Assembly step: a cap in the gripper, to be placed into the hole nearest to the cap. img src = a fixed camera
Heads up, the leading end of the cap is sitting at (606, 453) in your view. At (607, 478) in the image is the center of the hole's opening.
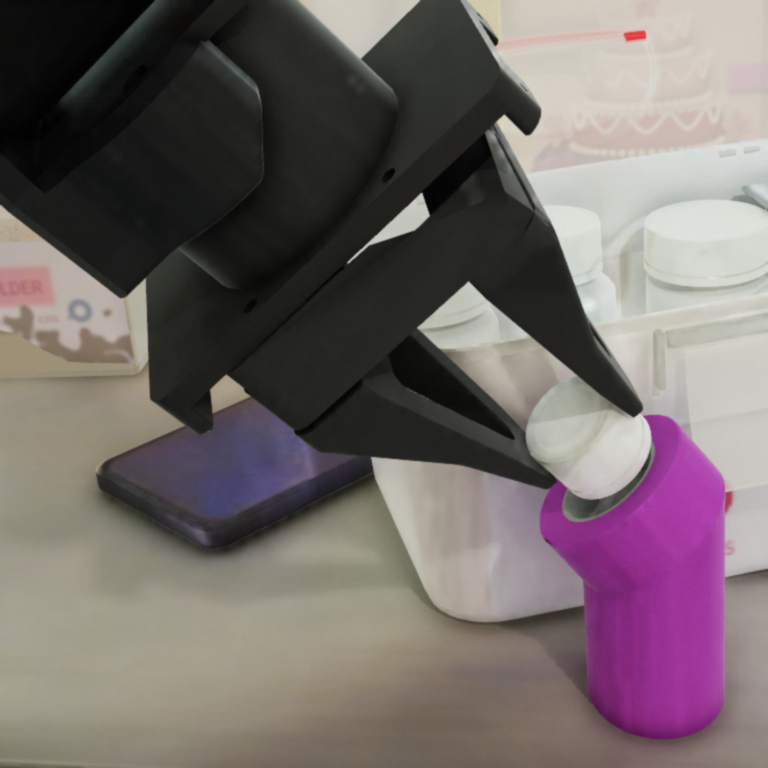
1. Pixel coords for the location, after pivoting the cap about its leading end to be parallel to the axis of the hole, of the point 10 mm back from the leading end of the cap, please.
(582, 427)
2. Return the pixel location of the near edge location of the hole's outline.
(624, 497)
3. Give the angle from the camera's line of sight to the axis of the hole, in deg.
63
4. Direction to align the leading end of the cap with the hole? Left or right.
Left
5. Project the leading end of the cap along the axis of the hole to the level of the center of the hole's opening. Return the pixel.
(622, 470)
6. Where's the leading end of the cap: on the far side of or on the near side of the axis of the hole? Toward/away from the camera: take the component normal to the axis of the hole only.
Near side
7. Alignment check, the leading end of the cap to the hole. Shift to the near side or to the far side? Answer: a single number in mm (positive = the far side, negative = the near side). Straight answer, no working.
2
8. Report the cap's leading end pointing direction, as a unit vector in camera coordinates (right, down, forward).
[0.63, 0.51, 0.58]
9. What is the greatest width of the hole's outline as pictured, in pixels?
106
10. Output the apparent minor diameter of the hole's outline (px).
49
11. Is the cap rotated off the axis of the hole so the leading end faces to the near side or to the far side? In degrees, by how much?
17 deg to the far side
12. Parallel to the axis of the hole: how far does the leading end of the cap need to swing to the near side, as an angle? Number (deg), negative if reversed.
17
